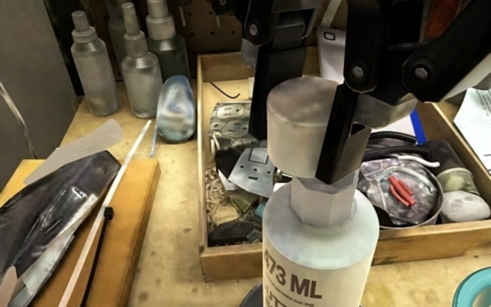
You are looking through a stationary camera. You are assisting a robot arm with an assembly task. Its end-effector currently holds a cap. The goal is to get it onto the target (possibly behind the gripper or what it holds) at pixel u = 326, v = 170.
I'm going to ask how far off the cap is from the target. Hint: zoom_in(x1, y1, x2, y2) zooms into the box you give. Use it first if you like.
zoom_in(190, 20, 380, 210)
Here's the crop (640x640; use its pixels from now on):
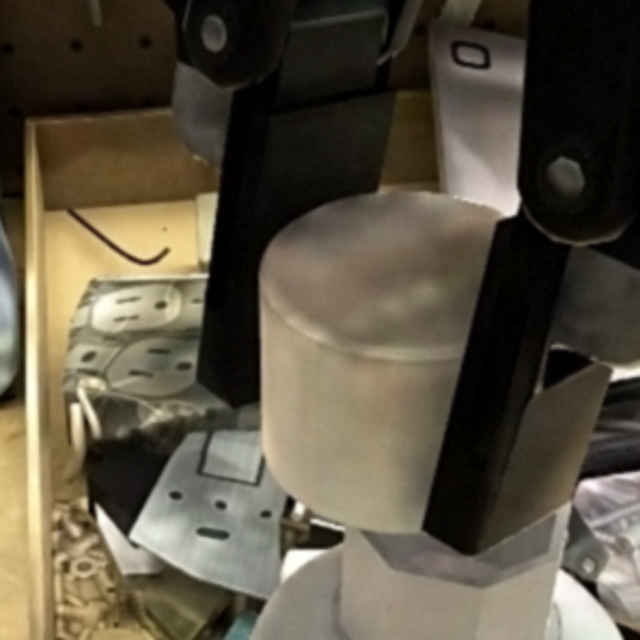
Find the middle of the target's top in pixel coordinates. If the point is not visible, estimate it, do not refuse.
[459, 506]
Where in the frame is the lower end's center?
[396, 442]
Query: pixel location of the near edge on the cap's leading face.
[384, 535]
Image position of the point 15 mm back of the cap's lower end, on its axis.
[402, 342]
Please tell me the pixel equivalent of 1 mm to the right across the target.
8.6
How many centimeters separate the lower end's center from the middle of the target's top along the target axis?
0.41 cm
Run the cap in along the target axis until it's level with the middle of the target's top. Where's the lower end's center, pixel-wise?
[394, 467]
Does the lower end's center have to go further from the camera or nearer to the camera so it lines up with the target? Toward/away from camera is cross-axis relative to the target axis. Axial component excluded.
nearer
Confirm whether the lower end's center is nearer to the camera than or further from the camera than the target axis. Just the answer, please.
further
